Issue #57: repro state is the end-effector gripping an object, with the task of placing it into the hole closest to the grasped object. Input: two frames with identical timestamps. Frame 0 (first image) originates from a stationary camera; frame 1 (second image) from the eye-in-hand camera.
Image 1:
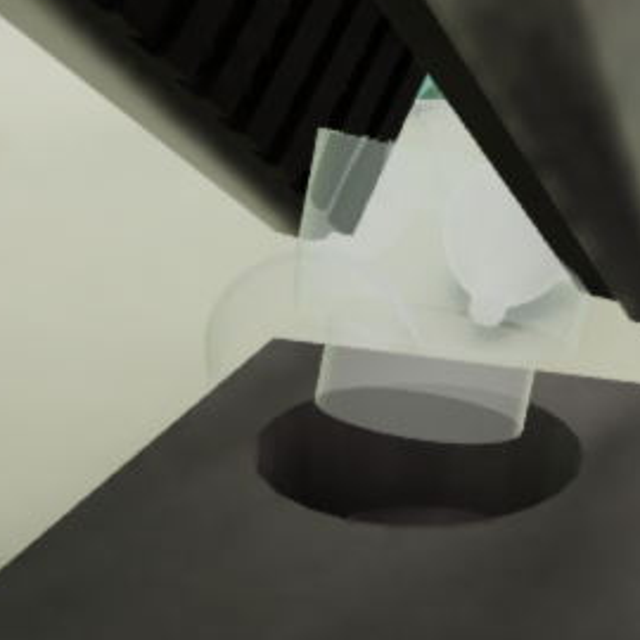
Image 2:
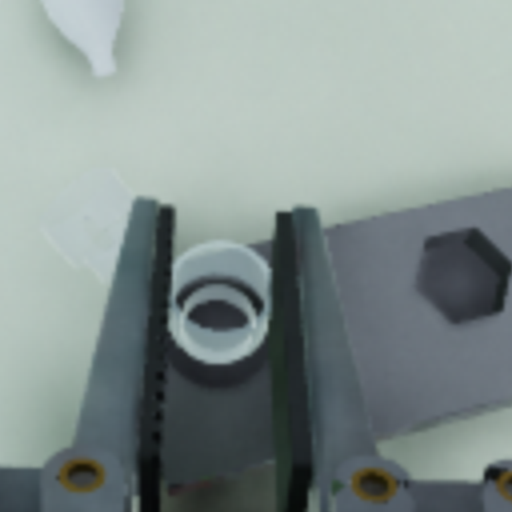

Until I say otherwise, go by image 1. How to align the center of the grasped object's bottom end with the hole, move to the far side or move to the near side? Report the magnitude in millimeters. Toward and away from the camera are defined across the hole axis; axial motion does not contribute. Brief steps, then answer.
Image 1: leading end at (420, 413), hole at (423, 445)
Image 2: leading end at (216, 331), hole at (217, 333)
Let g be the gap along the axis, d the offset away from image 1's camera, and s the offset to the right in image 1
s ≈ -0.3 mm
In image 1 it looks 2.2 mm out along the axis: 0.9 g + 0.44 d = 2.2
In image 2 it looks 0.3 mm out along the axis: 0.22 g + 0.82 d + 0.52 s = 0.3
Solving: g = 2.5 mm, d = -0.1 mm
Answer: far side, 0.1 mm
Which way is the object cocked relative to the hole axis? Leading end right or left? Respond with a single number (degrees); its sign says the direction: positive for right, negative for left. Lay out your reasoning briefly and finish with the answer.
Leading end at (420, 413)
10 mm back along its center line: (447, 272)
If it were straight, that would be at (427, 276)
The difference has a component of 19.7 px right
At about 15.07 px/mm, that's 19.7 / 15.07 = 1.3 mm
Its tail end leans asin(1.3 / 10) = 7° that way, so its leading end points left
Answer: -7
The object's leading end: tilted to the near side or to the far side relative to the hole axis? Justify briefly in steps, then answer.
If it were straight, the object would be seen about 66° from end-on
It's seen about 77° from end-on
Its tail end leans 77 - 66 = 11° to the far side, so its leading end points to the near side
Answer: near side
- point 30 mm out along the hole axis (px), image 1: (446, 11)
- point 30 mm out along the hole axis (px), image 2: (220, 295)
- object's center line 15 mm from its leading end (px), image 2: (220, 295)
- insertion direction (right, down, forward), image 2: [-0.14, 0.20, 0.97]
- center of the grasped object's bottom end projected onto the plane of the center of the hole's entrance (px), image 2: (216, 334)
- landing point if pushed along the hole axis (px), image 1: (418, 446)
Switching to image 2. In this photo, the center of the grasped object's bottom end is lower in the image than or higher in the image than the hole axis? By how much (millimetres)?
lower, 0.2 mm
